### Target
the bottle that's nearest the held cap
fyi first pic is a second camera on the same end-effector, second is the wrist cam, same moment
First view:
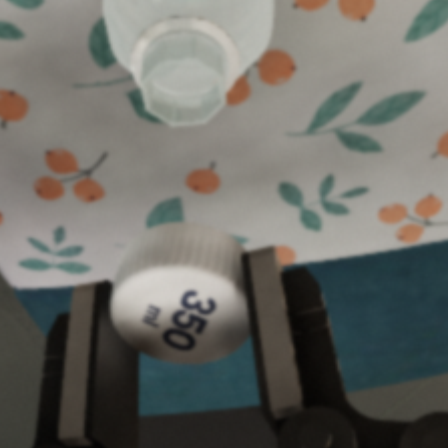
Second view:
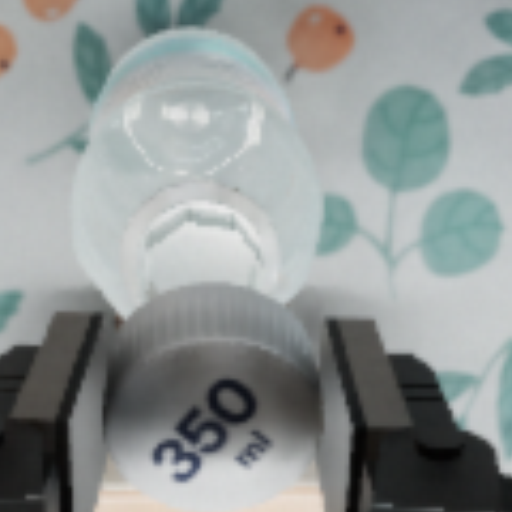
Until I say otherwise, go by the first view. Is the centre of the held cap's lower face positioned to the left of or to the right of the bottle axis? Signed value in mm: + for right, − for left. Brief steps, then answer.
Leading end at [186, 273], bottle at [183, 93]
Gap along the axis ≈ 56.8 mm
Pushed straight on, it lands at [191, 113]
Its miss has a component of 8.8 px right
Scale that way ≈ 3.59 px/mm
Offset = 8.8 / 3.59 = 2.5 mm
Answer: 2.5
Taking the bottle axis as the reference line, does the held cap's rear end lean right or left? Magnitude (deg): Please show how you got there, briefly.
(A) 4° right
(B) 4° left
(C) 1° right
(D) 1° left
Leading end at [186, 273]
10 mm back along its center line: [183, 306]
If it were straight, that would be at [186, 311]
The difference has a component of 3.2 px left
At about 4.86 px/mm, that's 3.2 / 4.86 = 0.7 mm
Its rear end leans asin(0.7 / 10) = 4° that way, so its leading end points right
Answer: B
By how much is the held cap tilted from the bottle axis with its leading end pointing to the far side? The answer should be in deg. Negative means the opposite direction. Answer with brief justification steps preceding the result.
If it were straight, the held cap would be seen about 52° from end-on
It's seen about 43° from end-on
Its rear end leans 52 - 43 = 9° to the near side, so its leading end points to the far side
Answer: 9
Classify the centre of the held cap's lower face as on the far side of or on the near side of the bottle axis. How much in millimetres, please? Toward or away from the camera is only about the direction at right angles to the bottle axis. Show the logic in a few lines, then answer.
The first view: leading end at [186, 273], bottle at [183, 93]
The second view: leading end at [210, 371], bottle at [201, 283]
Let g be the gap along the axis, d the offset away from the first view's camera, and s the offset to the right in the first view
s ≈ 2.5 mm
In the first view it looks 39.3 mm out along the axis: 0.6 g + 0.8 d - 0.01 s = 39.3
In the second view it looks 12.5 mm out along the axis: 0.34 g - 0.86 d - 0.37 s = 12.5
Solving: g = 56.5 mm, d = 6.7 mm
Answer: 6.7 mm to the far side
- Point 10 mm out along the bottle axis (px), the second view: [203, 302]
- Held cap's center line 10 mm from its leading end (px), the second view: [213, 413]
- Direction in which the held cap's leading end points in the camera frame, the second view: [-0.04, -0.48, 0.88]
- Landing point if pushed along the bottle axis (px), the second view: [201, 247]
